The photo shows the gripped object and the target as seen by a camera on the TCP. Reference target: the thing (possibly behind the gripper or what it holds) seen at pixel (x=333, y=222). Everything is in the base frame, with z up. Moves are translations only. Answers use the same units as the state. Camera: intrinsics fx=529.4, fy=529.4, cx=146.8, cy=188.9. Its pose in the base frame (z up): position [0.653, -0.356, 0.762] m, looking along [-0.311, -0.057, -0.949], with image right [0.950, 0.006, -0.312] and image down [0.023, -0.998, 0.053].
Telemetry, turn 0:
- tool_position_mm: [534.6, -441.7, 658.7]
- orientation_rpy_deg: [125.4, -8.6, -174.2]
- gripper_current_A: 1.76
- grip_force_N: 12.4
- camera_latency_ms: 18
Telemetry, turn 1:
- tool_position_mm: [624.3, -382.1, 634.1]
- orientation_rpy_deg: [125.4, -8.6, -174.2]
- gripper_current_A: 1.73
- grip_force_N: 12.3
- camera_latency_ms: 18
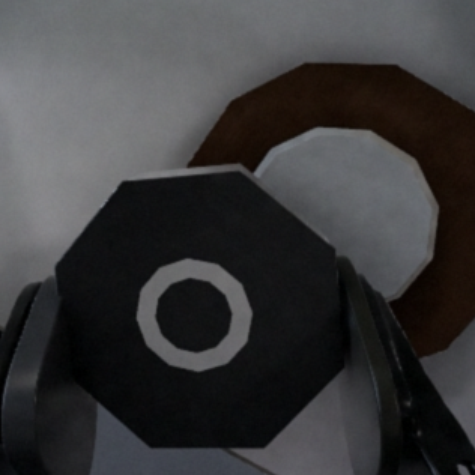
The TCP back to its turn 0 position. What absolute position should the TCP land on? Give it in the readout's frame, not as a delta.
[534.6, -441.7, 658.7]

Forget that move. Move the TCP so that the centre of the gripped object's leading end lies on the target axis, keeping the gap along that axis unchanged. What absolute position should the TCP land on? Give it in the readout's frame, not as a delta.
[657.0, -366.1, 634.1]
